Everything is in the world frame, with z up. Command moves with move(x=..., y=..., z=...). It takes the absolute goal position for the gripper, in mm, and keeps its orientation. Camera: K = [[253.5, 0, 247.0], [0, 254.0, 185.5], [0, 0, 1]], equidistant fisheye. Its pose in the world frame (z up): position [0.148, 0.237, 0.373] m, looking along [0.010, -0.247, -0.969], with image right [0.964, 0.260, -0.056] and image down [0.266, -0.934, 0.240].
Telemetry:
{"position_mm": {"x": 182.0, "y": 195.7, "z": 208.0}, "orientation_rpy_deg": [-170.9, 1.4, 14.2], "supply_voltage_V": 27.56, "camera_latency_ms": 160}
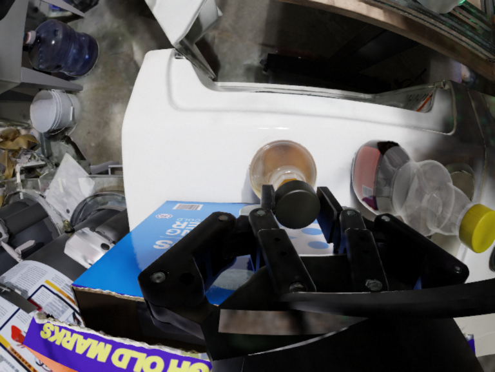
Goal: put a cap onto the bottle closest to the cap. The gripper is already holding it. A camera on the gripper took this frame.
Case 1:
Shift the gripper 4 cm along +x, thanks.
move(x=222.0, y=195.7, z=208.0)
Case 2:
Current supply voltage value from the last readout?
27.56 V
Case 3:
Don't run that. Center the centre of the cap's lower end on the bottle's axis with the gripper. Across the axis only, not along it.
move(x=181.7, y=195.9, z=208.0)
